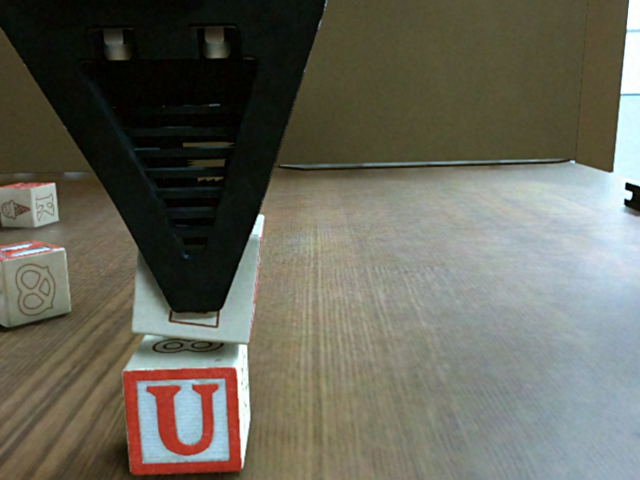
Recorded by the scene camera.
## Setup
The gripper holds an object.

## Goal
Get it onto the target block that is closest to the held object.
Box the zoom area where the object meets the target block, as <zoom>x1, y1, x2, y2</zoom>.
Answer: <zoom>40, 200, 300, 460</zoom>
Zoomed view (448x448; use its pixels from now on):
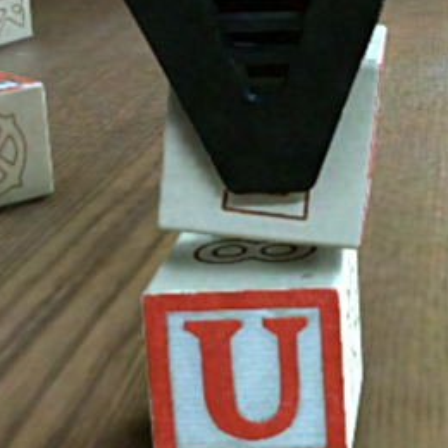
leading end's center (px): (270, 211)
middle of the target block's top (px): (254, 254)
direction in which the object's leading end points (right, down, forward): [-0.13, 0.97, 0.21]
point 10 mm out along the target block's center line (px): (250, 194)
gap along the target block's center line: 7 mm
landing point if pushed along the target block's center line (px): (272, 254)

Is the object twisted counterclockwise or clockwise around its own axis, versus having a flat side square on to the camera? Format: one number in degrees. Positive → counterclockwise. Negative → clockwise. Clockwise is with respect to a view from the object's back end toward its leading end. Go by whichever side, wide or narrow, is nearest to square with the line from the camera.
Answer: -5

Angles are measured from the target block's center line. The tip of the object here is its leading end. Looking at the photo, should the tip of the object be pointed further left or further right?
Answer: It should be pointed further right.

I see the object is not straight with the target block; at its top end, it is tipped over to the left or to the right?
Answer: It is tipped to the right.

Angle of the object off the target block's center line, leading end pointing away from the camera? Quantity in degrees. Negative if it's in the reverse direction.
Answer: +2
